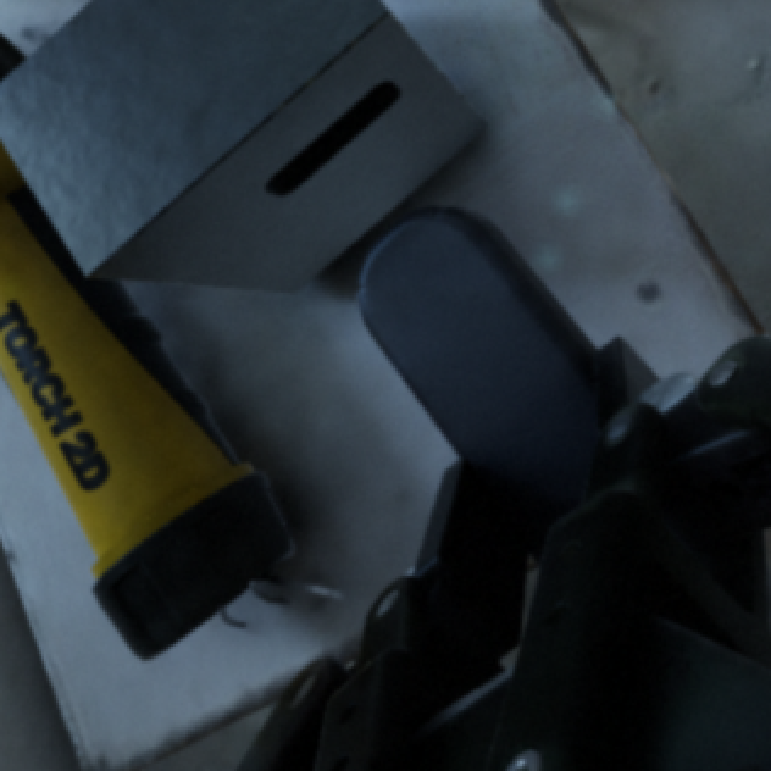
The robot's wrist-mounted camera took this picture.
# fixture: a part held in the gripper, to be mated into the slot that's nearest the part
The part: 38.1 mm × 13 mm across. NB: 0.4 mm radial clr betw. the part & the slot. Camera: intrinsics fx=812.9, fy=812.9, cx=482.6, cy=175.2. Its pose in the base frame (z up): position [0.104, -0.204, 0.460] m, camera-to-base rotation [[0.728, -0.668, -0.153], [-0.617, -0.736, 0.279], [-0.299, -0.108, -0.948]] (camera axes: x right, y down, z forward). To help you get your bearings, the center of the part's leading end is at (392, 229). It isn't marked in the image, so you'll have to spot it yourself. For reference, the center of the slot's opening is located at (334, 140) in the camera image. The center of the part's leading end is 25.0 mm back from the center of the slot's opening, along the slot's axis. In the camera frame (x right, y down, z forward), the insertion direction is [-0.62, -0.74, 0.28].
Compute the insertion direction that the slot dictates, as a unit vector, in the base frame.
[0.00, 1.00, 0.00]
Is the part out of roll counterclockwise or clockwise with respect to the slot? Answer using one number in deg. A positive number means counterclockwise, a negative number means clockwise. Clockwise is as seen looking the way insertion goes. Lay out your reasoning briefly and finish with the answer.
Across its leading end, its midline runs from (366, 255) to (419, 203)
Matched to the slot, that would run from (362, 255) to (423, 203)
So it's rolled about 14° counterclockwise
=> 14
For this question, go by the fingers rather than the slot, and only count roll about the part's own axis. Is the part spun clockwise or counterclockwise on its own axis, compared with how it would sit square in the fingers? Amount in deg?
counterclockwise, 5 degrees
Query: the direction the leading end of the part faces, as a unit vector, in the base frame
[0.01, 1.00, 0.01]
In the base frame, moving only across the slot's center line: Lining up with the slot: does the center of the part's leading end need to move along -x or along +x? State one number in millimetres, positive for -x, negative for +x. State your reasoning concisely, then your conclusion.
Move right ≈ 2.0 mm, along [0.96, 0.00, -0.28]
Move to the far side ≈ -3.8 mm, along [-0.28, 0.00, -0.96]
x: 2.0 × 0.96 + -3.8 × -0.28 = 3.0 mm
=> -3.0
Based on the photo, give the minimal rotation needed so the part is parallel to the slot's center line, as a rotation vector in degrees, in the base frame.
[-1, 0, 1]
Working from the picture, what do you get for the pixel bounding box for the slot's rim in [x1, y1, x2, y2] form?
[258, 76, 405, 198]
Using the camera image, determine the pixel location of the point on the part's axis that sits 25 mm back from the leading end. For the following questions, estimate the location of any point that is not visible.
(458, 315)
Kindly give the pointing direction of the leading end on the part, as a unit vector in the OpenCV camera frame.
[-0.61, -0.74, 0.26]
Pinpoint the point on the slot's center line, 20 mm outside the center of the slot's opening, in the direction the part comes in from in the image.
(383, 203)
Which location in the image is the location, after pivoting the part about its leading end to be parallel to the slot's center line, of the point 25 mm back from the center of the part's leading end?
(458, 314)
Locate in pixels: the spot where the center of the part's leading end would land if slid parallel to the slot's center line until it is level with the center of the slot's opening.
(331, 150)
